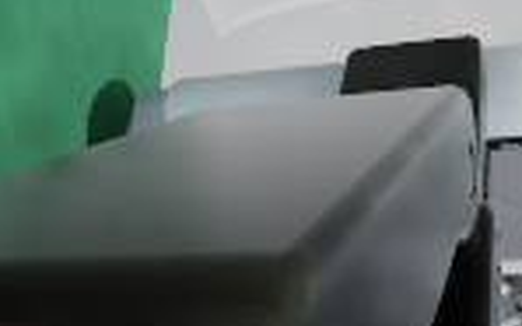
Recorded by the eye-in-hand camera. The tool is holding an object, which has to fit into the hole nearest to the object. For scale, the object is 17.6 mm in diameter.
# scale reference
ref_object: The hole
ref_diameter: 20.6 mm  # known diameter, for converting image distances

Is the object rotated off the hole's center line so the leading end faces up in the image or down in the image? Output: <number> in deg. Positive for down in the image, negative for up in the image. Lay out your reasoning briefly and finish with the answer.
Leading end at (128, 130)
50 mm back along its center line: (380, 108)
If it were straight, that would be at (382, 154)
The difference has a component of 45.3 px up in the image
At about 5.67 px/mm, that's 45.3 / 5.67 = 8.0 mm
Its rear end leans asin(8.0 / 50) = 9° that way, so its leading end points down in the image
Answer: 9
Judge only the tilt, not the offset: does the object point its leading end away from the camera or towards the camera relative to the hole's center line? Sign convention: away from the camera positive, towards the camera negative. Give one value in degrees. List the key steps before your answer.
If it were straight, the object would be seen about 62° from end-on
It's seen about 59° from end-on
Its rear end leans 62 - 59 = 3° towards the camera, so its leading end points away from the camera
Answer: 3
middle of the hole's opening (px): (114, 131)
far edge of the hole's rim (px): (139, 133)
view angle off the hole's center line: 61°
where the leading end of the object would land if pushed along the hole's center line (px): (108, 128)
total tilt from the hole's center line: 10°
